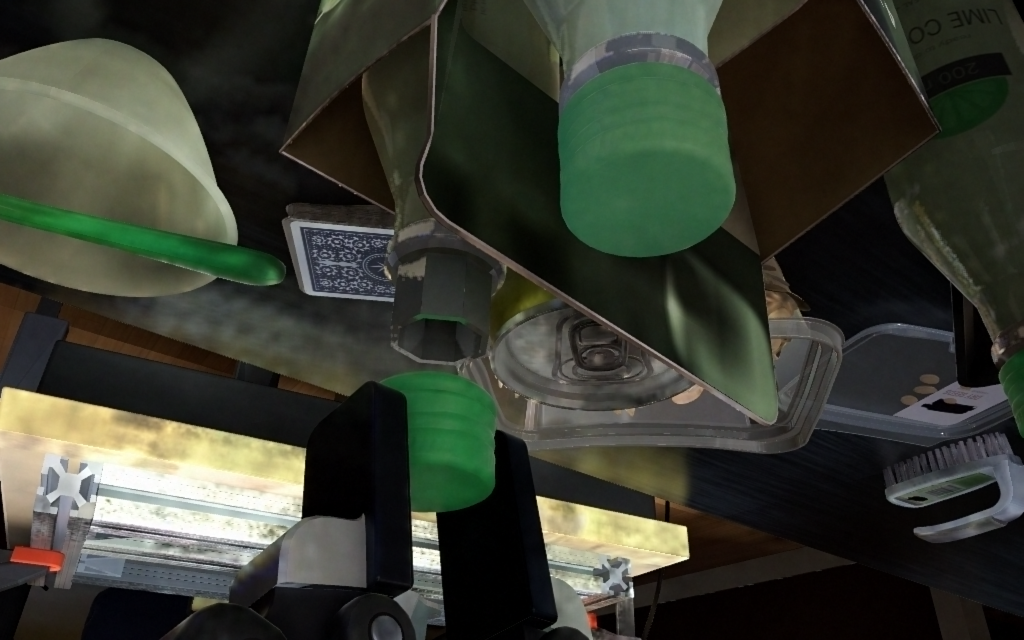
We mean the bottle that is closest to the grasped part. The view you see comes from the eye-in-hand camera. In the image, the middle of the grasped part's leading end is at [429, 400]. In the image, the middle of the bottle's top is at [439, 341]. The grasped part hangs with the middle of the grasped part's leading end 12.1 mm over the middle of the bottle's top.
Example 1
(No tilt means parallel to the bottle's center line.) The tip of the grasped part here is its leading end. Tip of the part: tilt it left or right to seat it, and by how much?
Right by 2°

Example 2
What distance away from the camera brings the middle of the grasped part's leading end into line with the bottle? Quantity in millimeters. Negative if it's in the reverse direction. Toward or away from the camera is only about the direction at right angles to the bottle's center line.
-2.3

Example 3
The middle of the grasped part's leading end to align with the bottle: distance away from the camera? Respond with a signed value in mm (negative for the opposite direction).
-2.3

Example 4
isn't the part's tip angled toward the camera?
no

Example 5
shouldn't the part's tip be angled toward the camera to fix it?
yes

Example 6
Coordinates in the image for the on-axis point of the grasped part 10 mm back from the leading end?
[426, 448]

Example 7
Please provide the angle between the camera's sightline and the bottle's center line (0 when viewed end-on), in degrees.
60

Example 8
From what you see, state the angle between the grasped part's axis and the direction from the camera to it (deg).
62

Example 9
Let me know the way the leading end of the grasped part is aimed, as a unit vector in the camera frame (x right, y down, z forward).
[-0.01, -0.83, 0.56]

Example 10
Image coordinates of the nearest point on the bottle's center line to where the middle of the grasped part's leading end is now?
[434, 395]

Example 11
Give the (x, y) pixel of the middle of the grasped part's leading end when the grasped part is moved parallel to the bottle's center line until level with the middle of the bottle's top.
[434, 346]
